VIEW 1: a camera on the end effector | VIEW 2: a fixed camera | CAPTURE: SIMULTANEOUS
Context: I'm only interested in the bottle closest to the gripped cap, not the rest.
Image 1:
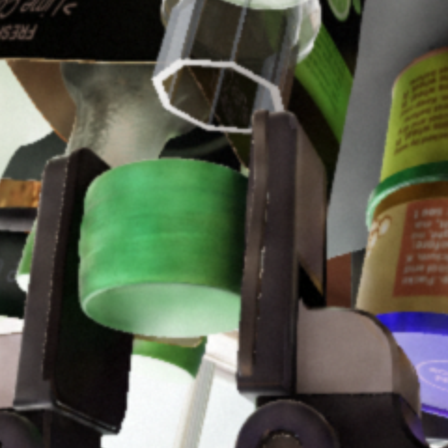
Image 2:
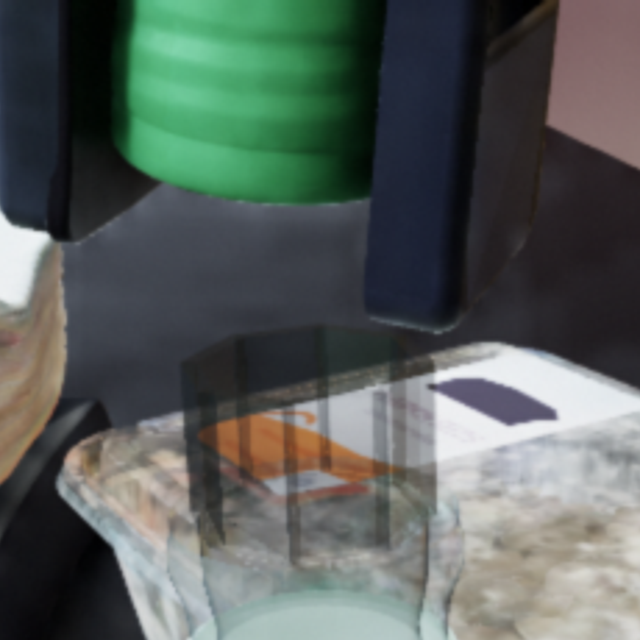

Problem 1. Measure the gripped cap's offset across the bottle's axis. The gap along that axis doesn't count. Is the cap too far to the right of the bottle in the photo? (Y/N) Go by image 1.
N
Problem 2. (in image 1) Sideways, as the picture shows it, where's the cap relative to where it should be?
Too far left
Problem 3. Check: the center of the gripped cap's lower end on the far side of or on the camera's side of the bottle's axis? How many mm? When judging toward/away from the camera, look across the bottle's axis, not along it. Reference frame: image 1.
far side, 1 mm
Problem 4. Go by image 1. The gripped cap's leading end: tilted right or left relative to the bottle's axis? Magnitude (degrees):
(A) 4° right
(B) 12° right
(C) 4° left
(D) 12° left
D
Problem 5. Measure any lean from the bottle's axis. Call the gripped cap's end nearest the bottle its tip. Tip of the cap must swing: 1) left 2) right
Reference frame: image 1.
2
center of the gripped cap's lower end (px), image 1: (175, 195)
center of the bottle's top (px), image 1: (218, 98)
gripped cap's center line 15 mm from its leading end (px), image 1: (172, 294)
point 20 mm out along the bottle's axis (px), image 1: (188, 214)
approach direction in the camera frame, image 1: [0.22, -0.84, 0.49]
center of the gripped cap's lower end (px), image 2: (268, 151)
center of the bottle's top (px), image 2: (304, 361)
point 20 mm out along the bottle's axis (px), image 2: (292, 119)
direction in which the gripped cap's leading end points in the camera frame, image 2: [-0.05, 0.85, 0.52]
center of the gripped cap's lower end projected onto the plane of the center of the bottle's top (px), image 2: (279, 356)
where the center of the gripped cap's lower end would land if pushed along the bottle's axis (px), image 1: (201, 95)
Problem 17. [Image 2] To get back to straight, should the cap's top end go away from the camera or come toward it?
Away
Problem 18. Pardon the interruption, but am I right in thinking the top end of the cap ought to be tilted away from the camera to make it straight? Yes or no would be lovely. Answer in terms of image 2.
Yes
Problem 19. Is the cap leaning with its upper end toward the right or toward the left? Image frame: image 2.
Its upper end is leaning toward the right.
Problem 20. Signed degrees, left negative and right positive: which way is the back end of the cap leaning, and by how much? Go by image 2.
+8°
